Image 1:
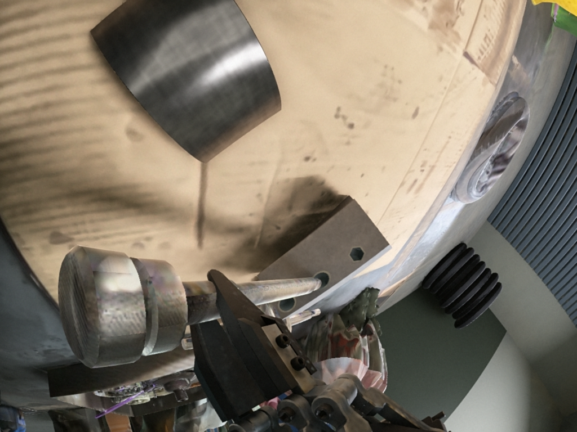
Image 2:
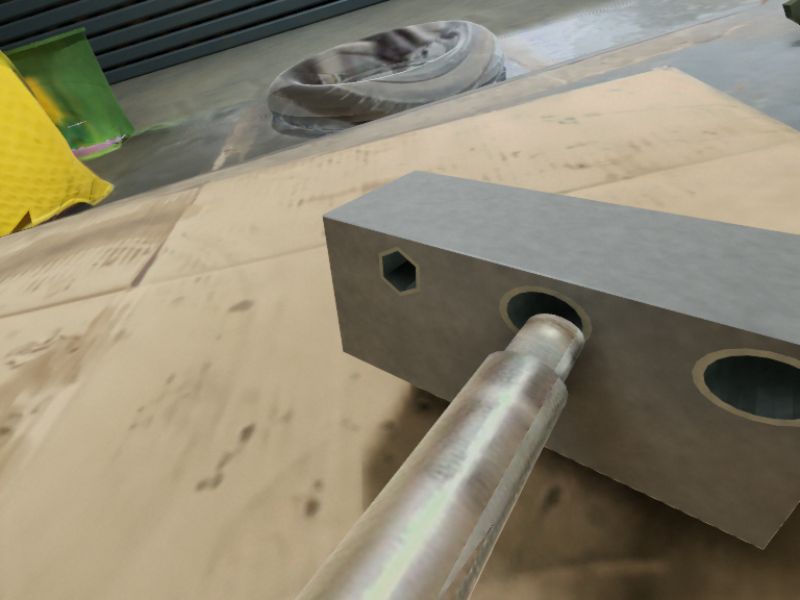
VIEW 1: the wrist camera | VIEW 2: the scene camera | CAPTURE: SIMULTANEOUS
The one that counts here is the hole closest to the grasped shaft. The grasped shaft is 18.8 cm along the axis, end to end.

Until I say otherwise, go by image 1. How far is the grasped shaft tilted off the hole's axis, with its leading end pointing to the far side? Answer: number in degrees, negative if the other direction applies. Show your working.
Leading end at [315, 284]
50 mm back along its center line: [289, 289]
If it were straight, that would be at [290, 289]
The difference has a component of 1.0 px to the far side
At about 1.31 px/mm, that's 1.0 / 1.31 = 0.8 mm
Its back end leans asin(0.8 / 50) = 1° that way, so its leading end points to the near side
Answer: -1
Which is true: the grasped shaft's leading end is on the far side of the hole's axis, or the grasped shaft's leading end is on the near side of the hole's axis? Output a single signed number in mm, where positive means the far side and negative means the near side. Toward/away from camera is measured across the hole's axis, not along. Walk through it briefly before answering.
Image 1: leading end at [315, 284], hole at [320, 280]
Image 2: leading end at [554, 332], hole at [542, 317]
Let g be the gap along the axis, d the offset away from image 1's camera, and s the offset downward in image 1
s ≈ 2.6 mm
In image 1 it looks 5.1 mm out along the axis: 0.33 g + 0.94 d - 0.02 s = 5.1
In image 2 it looks 1.1 mm out along the axis: 0.61 g + 0.02 d - 0.79 s = 1.1
Solving: g = 5.0 mm, d = 3.7 mm
Answer: 3.7
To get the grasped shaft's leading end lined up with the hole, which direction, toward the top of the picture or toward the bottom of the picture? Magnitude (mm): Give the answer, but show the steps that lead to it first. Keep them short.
Leading end at [315, 284], hole at [320, 280]
Gap along the axis ≈ 5.0 mm
Pushed straight in, it lands at [317, 284]
Its miss has a component of 2.9 px toward the bottom of the picture
Scale that way ≈ 1.12 px/mm
Offset = 2.9 / 1.12 = 2.6 mm
Answer: 2.6 mm up
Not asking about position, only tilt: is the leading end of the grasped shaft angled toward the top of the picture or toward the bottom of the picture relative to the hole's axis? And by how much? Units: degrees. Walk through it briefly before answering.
Leading end at [315, 284]
50 mm back along its center line: [289, 289]
If it were straight, that would be at [290, 289]
The difference has a component of 0.5 px toward the top of the picture
At about 1.44 px/mm, that's 0.5 / 1.44 = 0.3 mm
Its back end leans asin(0.3 / 50) = 0° that way
Answer: 0°
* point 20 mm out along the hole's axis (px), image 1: [312, 281]
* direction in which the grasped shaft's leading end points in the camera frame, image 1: [0.45, 0.18, 0.87]
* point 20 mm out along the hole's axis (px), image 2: [503, 369]
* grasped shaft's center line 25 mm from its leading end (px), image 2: [504, 410]
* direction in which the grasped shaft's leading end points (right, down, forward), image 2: [0.58, -0.48, 0.66]
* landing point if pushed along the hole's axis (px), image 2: [563, 320]
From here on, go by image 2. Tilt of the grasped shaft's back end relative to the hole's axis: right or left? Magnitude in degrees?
1° right
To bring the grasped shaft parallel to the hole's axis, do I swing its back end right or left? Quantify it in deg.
1° left
